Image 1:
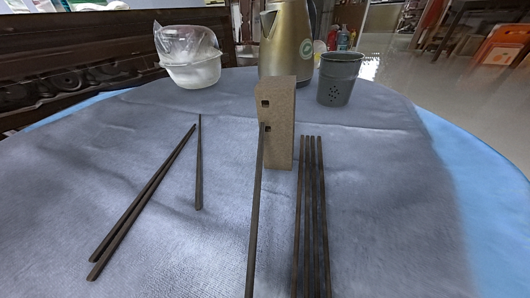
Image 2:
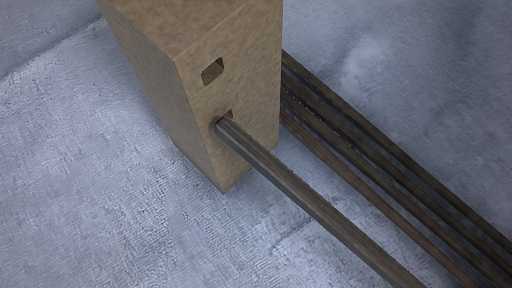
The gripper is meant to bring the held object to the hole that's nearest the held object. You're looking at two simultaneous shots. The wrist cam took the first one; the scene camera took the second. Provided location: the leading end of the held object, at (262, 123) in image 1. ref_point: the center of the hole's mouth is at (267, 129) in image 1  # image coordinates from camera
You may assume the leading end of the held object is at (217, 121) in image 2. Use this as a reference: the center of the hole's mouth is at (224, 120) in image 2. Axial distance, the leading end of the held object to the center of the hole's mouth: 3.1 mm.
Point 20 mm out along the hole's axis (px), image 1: (264, 139)
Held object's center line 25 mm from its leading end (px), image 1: (261, 140)
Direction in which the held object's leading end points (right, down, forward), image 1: [0.05, -0.83, 0.56]
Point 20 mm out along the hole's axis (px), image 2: (262, 156)
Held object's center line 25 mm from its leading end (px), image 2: (273, 169)
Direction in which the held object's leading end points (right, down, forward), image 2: [-0.76, -0.65, 0.02]
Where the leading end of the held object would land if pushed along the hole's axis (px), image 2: (211, 115)
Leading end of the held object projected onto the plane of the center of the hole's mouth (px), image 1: (263, 121)

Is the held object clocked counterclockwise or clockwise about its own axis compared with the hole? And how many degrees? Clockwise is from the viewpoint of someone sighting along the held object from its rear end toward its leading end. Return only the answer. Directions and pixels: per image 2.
10 deg clockwise

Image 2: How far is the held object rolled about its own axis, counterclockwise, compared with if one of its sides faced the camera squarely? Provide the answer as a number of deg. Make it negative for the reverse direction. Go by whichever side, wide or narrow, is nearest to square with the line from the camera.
-25

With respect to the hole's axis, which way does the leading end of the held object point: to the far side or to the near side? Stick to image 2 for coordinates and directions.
Near side

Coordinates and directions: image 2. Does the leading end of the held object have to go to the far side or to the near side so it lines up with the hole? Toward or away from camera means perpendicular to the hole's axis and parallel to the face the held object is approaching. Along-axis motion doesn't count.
Far side

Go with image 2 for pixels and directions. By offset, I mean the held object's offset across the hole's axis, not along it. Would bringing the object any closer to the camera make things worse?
Yes

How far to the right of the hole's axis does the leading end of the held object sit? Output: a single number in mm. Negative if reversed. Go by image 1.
-7.7

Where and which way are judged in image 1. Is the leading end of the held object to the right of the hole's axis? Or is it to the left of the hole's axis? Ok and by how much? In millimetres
7.7 mm left
